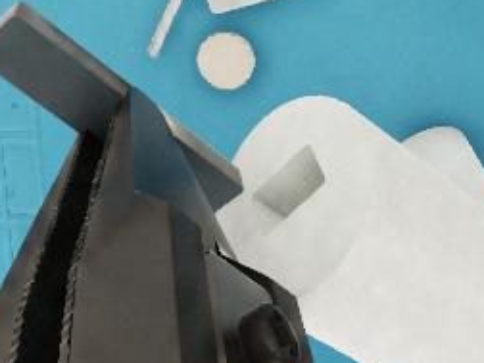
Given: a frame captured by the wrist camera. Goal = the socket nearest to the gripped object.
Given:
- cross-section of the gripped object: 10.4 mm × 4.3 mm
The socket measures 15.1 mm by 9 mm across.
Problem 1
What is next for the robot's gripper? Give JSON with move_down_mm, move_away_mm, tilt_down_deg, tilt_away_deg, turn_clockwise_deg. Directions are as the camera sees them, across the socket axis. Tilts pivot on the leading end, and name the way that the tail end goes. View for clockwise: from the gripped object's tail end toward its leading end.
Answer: {"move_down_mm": -6.7, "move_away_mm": -4.7, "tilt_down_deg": 4, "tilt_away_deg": 3, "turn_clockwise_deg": -4}
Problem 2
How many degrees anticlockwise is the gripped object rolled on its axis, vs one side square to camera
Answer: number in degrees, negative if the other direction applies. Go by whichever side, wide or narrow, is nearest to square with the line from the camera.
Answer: -34
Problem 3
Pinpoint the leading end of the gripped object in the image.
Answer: (222, 197)
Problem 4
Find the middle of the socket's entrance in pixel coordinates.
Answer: (286, 189)
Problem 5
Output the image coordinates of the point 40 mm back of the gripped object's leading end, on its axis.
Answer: (44, 64)
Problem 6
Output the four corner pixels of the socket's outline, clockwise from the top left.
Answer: (250, 196), (308, 142), (327, 181), (262, 239)
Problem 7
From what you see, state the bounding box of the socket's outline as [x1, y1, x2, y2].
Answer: [250, 142, 327, 239]
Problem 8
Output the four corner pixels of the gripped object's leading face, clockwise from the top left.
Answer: (198, 202), (243, 170), (247, 191), (201, 224)
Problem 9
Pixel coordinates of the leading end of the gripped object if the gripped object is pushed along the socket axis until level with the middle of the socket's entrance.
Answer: (253, 216)
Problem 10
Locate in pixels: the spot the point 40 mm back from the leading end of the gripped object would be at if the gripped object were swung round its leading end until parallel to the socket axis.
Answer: (29, 78)
